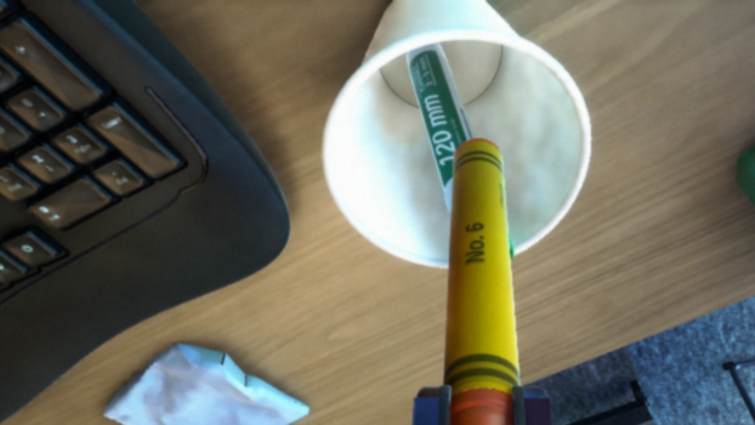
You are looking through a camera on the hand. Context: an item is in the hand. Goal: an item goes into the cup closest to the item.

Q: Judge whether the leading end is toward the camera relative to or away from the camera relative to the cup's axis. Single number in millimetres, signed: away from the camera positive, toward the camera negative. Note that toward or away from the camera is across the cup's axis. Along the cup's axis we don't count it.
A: -2.5
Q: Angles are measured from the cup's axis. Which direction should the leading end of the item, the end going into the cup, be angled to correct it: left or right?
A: left
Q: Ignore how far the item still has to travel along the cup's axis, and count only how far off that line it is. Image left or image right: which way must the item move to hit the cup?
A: Image left
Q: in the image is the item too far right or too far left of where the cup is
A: too far right
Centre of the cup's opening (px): (459, 164)
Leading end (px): (477, 159)
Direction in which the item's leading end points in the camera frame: [0.02, -0.63, 0.77]
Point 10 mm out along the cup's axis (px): (462, 180)
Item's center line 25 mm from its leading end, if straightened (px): (486, 201)
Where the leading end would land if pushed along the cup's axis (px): (476, 154)
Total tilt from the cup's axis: 5 deg
